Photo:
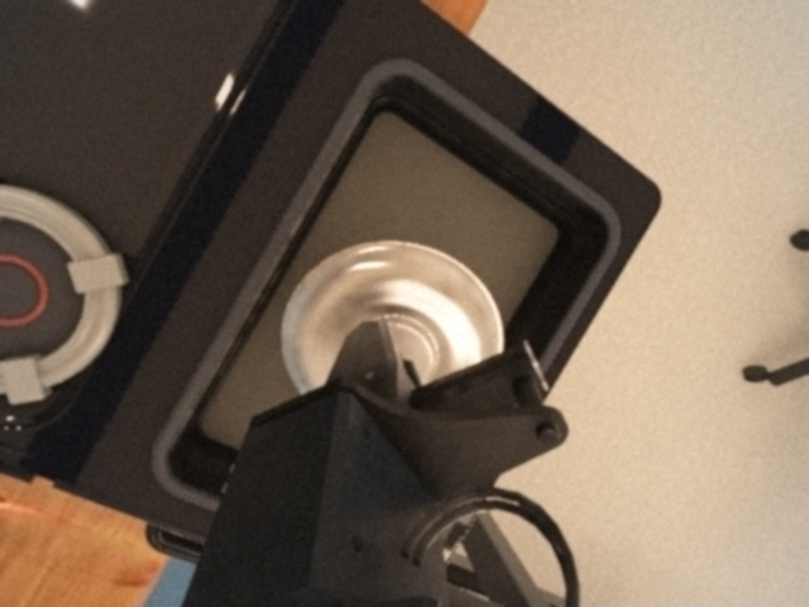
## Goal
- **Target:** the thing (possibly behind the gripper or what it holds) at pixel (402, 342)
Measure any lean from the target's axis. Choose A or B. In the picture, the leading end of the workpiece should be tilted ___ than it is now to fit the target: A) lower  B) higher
A

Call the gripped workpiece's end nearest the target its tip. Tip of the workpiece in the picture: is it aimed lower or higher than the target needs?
higher

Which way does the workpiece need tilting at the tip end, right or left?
Left

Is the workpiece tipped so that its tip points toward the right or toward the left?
Its tip points toward the right.

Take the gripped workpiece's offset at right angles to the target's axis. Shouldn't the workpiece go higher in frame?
No

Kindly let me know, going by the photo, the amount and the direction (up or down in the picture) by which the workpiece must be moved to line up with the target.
Down, 3.4 mm

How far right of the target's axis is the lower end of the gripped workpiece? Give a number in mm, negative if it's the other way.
-8.5

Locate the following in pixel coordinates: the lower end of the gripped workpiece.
[392, 347]

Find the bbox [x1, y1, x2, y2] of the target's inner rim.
[150, 56, 623, 578]

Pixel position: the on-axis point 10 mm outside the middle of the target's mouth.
[406, 347]

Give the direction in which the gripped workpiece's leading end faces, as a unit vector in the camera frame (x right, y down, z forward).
[0.02, -0.40, 0.91]

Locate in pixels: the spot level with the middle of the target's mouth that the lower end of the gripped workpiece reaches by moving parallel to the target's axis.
[384, 336]
